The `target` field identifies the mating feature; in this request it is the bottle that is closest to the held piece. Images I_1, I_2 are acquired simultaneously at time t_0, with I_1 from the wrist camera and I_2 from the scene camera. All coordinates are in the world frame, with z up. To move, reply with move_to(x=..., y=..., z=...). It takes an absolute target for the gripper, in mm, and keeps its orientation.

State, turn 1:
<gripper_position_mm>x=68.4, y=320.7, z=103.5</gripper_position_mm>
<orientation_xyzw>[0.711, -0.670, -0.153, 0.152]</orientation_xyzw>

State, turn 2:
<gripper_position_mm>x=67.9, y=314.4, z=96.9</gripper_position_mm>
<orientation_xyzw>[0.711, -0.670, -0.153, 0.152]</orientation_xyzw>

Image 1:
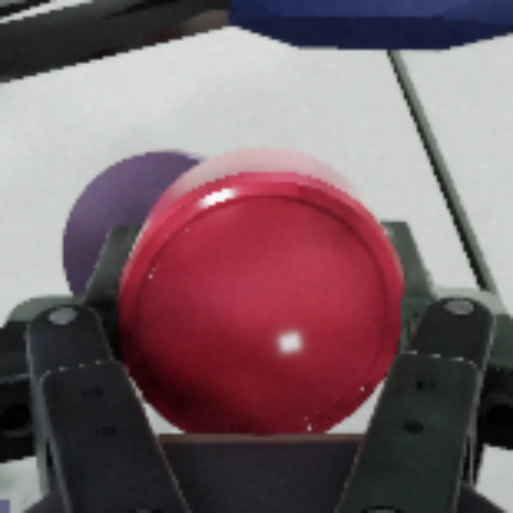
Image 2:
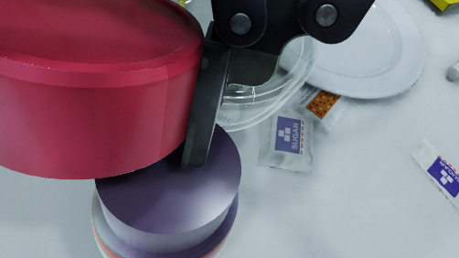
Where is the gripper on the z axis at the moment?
96.9
